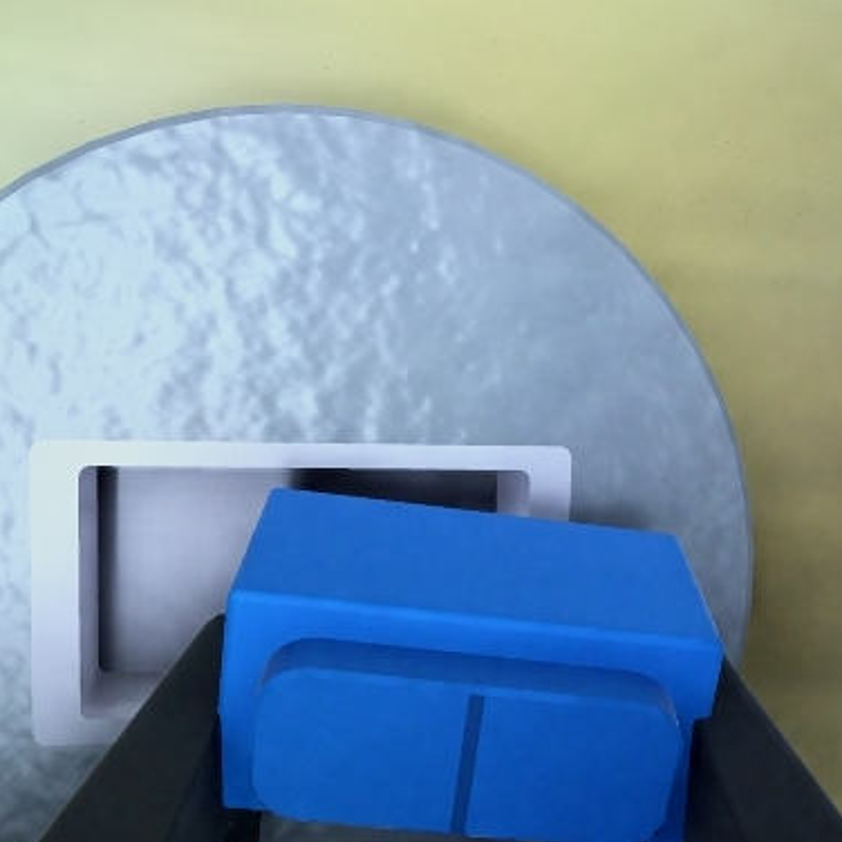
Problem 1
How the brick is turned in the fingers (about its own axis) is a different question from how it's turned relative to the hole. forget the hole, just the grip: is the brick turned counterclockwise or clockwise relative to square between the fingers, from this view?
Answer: clockwise
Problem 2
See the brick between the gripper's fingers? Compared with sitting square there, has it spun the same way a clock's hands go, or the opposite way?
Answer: It has spun the same way as a clock's hands, by 6°.
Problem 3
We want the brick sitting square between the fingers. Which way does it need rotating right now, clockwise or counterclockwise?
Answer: It needs rotating counterclockwise, by 6°.
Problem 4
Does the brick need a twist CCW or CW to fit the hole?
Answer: It needs a 5° twist CCW.
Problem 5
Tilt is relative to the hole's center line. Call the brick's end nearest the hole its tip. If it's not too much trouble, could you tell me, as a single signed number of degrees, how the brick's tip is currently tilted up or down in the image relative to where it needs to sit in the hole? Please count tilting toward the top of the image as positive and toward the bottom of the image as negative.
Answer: +12°
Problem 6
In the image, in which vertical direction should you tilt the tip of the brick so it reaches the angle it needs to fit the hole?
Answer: Down
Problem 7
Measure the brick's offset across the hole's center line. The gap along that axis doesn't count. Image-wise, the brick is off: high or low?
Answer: High
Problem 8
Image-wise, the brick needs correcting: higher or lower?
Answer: Lower
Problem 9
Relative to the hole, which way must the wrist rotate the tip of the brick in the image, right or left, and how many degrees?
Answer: Left, 9 degrees
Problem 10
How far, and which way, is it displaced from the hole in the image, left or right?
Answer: 11.3 mm right
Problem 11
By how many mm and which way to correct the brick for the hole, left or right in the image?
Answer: 11.3 mm left
